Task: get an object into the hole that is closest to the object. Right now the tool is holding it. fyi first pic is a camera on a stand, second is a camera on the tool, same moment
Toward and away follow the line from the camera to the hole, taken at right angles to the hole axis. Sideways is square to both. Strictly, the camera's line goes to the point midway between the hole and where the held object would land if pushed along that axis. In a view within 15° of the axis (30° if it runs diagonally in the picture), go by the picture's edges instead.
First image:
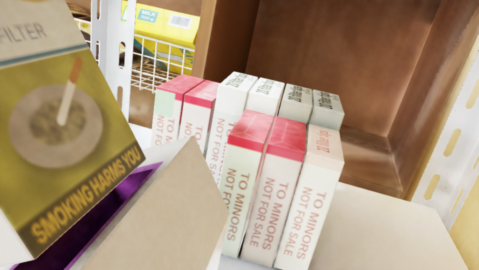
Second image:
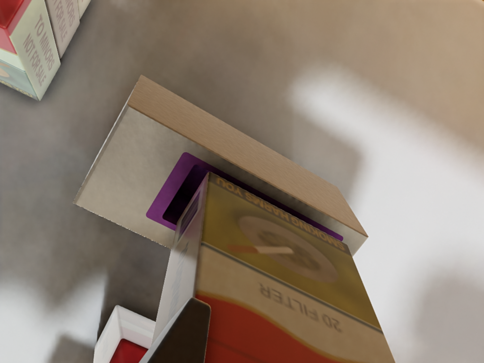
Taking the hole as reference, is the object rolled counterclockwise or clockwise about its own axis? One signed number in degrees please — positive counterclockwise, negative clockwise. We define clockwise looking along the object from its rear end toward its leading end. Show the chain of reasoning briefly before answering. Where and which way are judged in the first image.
Across its leading end, its midline runs from [3, 268] to [124, 166]
Matched to the hole, that would run from [1, 268] to [126, 166]
So it's rolled about 1° counterclockwise
So: 1

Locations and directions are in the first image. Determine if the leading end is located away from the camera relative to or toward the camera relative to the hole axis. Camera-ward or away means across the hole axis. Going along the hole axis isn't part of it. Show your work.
The first image: leading end at [77, 205], hole at [87, 218]
The second image: leading end at [263, 233], hole at [247, 227]
Let g be the gap along the axis, d the offset away from the first image's camera, and s the offset to the right in the first image
s ≈ -0.5 mm
In the first image it looks 4.9 mm out along the axis: 0.94 g + 0.34 d = 4.9
In the second image it looks 4.9 mm across the axis (right is positive): -0.99 d - 0.15 s = 4.9
Solving: g = 7.0 mm, d = -4.9 mm
So: Toward

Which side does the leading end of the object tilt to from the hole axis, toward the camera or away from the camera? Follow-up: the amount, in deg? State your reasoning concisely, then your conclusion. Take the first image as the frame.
If it were straight, the object would be seen about 73° from end-on
It's seen about 76° from end-on
Its rear end leans 76 - 73 = 3° away from the camera, so its leading end points toward the camera
So: Toward, 3°
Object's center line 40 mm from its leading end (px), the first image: [7, 89]
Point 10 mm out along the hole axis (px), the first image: [72, 193]
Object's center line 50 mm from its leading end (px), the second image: [275, 335]
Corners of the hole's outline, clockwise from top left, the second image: [194, 163], [330, 235], [293, 283], [160, 217]
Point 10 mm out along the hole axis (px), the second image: [250, 241]
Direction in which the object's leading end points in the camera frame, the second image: [-0.02, -0.41, 0.91]
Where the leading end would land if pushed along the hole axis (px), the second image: [261, 223]
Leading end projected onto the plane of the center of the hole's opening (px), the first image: [88, 223]

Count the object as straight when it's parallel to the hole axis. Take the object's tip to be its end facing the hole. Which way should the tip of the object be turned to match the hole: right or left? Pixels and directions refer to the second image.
Left

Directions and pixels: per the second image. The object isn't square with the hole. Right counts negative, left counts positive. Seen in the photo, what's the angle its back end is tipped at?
4°
